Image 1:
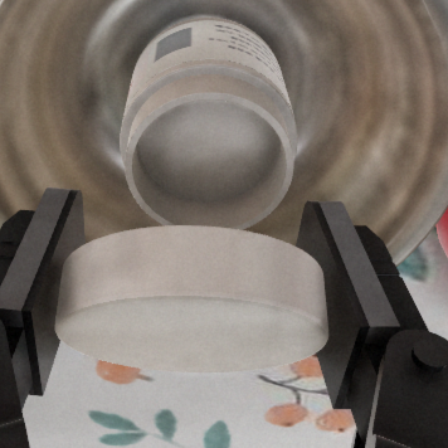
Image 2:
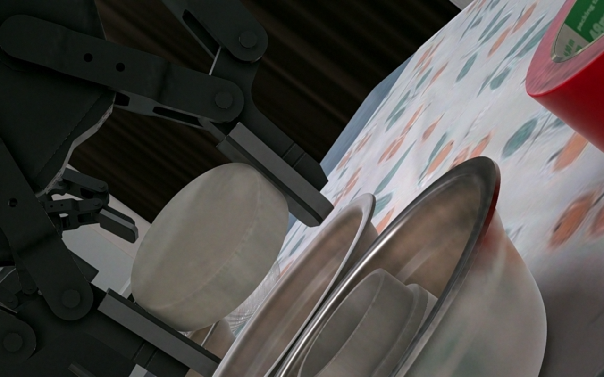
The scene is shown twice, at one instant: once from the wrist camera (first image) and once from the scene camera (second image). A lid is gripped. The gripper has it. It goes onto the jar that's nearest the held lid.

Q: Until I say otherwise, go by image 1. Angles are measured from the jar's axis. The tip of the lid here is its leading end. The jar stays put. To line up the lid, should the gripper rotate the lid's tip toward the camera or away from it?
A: Rotate the tip 26° away from the camera.
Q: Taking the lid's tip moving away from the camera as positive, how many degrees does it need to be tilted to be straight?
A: 26°
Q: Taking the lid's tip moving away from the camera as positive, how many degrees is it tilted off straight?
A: -26°
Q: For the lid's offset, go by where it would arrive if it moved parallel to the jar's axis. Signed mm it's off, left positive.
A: 4.0 mm
